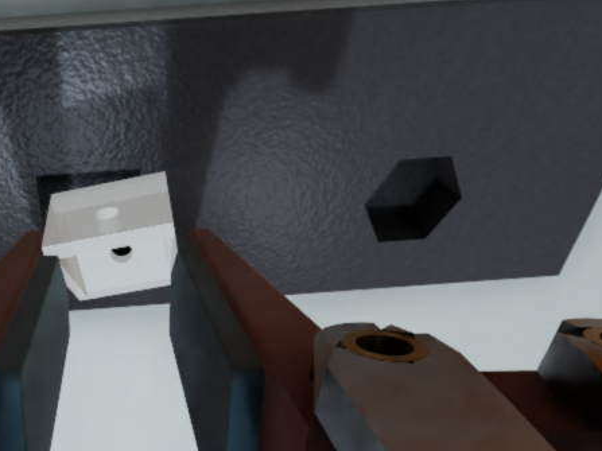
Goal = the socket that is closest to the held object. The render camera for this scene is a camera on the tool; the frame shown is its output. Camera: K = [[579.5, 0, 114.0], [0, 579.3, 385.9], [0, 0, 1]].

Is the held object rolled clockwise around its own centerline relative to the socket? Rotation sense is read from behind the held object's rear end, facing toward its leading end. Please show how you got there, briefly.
Across its leading end, its midline runs from (66, 247) to (173, 227)
Matched to the socket, that would run from (65, 239) to (174, 234)
So it's rolled about 9° counterclockwise
So: No
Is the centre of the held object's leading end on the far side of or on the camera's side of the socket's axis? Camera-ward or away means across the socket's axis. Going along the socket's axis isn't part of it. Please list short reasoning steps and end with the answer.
Leading end at (119, 237), socket at (92, 223)
Gap along the axis ≈ 16.6 mm
Pushed straight in, it lands at (114, 202)
Its miss has a component of 19.0 px towards the camera
Scale that way ≈ 4.4 px/mm
Offset = 19.0 / 4.4 = 4.3 mm
So: Camera's side
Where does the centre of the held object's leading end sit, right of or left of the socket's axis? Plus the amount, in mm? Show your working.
Leading end at (119, 237), socket at (92, 223)
Gap along the axis ≈ 16.6 mm
Pushed straight in, it lands at (114, 202)
Its miss has a component of 24.5 px right
Scale that way ≈ 4.61 px/mm
Offset = 24.5 / 4.61 = 5.3 mm
So: Right, 5.3 mm
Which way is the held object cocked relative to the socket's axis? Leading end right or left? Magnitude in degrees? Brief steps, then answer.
Leading end at (119, 237)
10 mm back along its center line: (119, 264)
If it were straight, that would be at (122, 262)
The difference has a component of 3.2 px left
At about 5.56 px/mm, that's 3.2 / 5.56 = 0.6 mm
Its rear end leans asin(0.6 / 10) = 3° that way, so its leading end points right
So: Right, 3°
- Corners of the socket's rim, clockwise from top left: (35, 175), (140, 168), (142, 266), (49, 273)
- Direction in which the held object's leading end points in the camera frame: [0.00, -0.67, 0.74]
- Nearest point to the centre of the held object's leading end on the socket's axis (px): (94, 260)
